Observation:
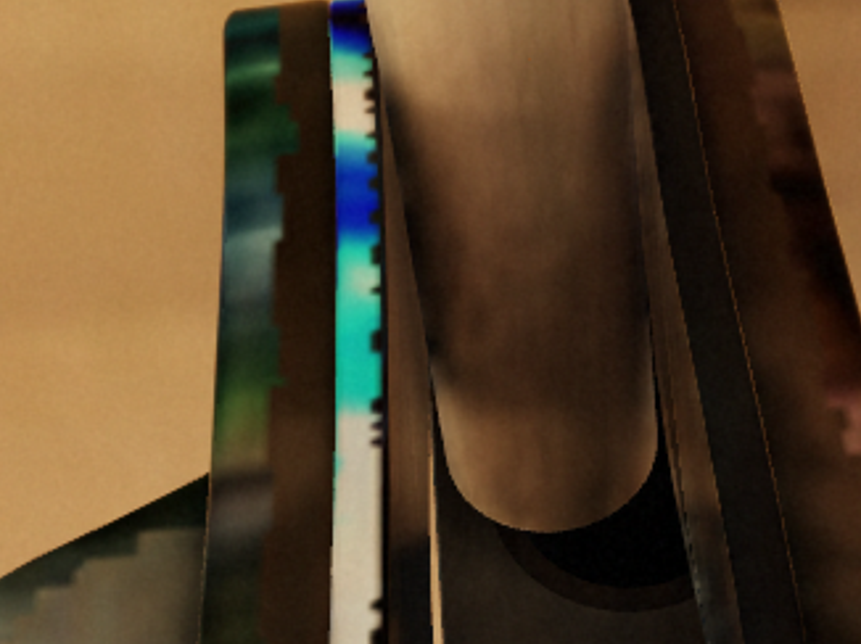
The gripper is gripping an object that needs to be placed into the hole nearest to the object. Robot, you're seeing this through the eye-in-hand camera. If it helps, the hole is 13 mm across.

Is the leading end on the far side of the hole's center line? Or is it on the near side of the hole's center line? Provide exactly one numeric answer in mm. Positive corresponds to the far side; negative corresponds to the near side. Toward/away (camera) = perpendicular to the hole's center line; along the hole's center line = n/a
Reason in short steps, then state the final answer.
Leading end at (552, 451), hole at (628, 477)
Gap along the axis ≈ 0.9 mm
Pushed straight in, it lands at (553, 459)
Its miss has a component of 24.9 px to the far side
Scale that way ≈ 16.23 px/mm
Offset = 24.9 / 16.23 = 1.5 mm
Final answer: 1.5

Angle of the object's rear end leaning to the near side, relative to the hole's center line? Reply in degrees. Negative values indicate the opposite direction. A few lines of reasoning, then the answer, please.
If it were straight, the object would be seen about 30° from end-on
It's seen about 39° from end-on
Its rear end leans 39 - 30 = 9° to the far side, so its leading end points to the near side
Final answer: -9
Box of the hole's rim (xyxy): [511, 374, 747, 588]
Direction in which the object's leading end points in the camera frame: [0.08, 0.78, 0.62]
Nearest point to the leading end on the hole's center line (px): (628, 468)
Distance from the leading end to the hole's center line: 4.3 mm
